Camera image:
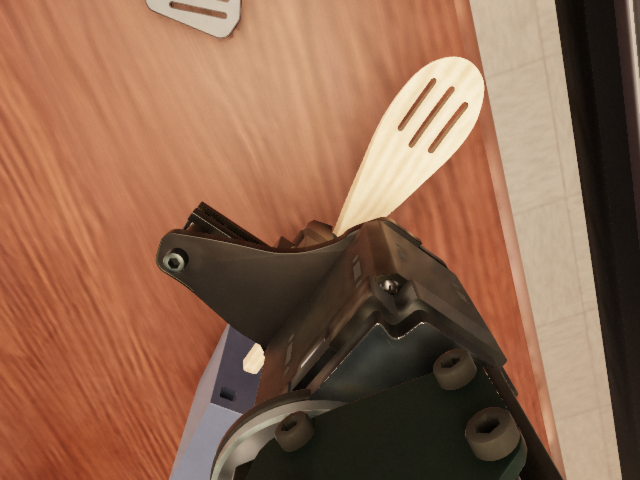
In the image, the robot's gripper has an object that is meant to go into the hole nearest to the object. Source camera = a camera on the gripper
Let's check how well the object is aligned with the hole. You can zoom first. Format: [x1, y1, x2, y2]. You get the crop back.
[180, 360, 280, 460]
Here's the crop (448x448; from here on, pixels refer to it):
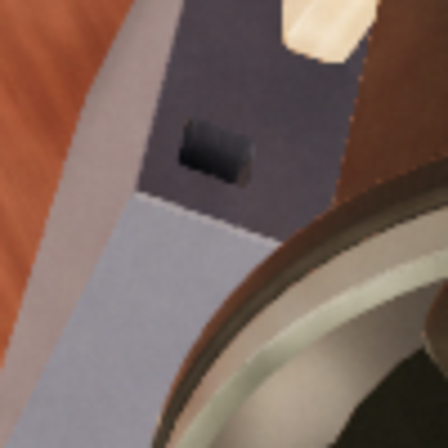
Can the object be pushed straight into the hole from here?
Not yet. Swing the object's tail end 7.2° left, pivoting on its leading end. Turn it 7.6° clockwise, as seen from its tail end. Move the object 2.7 mm left and 3.0 mm towards the camera. Then slide it straight in.
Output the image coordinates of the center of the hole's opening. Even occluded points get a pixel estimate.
(217,152)
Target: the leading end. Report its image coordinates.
(309,37)
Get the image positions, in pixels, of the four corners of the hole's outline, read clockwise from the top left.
(188,115), (256,140), (247,189), (177,163)
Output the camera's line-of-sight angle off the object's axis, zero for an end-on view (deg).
55.7°
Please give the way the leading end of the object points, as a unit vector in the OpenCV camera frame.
[-0.55, 0.78, 0.30]
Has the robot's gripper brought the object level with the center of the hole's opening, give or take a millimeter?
No
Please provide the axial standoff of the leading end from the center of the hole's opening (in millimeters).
13.5 mm
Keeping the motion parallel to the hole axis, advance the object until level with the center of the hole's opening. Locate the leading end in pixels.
(252,146)
